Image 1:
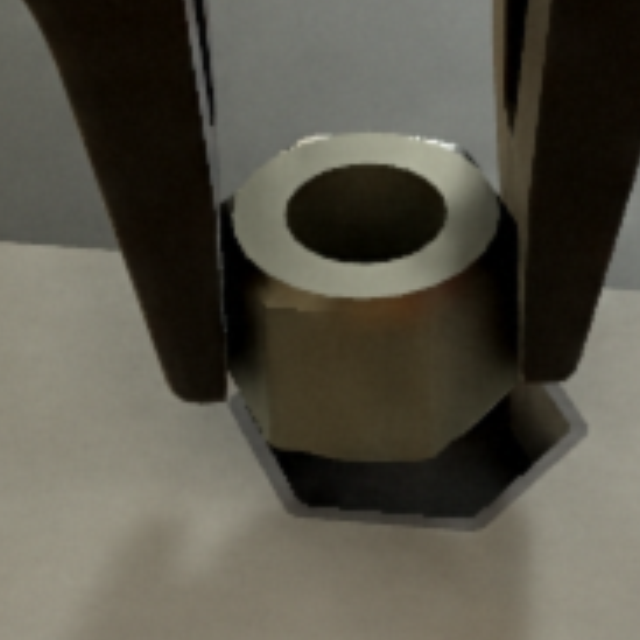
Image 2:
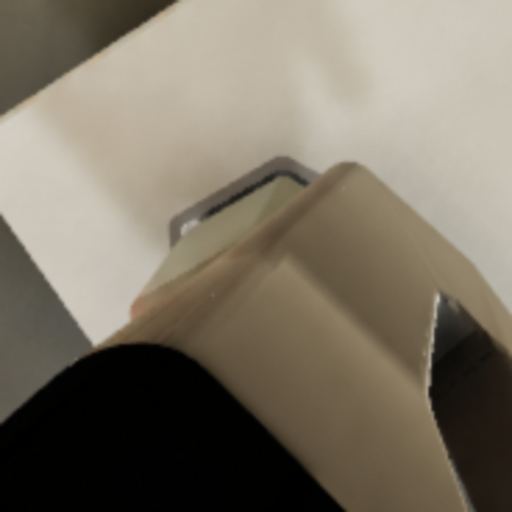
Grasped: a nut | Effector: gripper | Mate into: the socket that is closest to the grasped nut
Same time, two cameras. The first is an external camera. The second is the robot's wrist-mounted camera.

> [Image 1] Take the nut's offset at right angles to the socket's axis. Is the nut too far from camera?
No

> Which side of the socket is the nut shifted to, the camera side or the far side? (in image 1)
The camera side, 1.2 mm.

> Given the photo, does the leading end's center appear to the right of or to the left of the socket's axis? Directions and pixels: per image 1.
Left
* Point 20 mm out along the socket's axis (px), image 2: (235, 443)
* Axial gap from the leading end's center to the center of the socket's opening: 4.6 mm
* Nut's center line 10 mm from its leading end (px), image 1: (367, 253)
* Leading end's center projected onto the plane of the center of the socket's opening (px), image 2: (302, 262)
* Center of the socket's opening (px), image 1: (407, 416)
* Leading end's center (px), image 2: (292, 289)
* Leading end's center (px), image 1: (371, 374)
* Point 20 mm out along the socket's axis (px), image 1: (404, 168)
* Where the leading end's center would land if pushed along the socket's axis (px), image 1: (372, 428)
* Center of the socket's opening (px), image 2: (291, 288)

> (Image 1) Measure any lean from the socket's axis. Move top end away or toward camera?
away

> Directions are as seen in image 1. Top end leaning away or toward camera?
toward
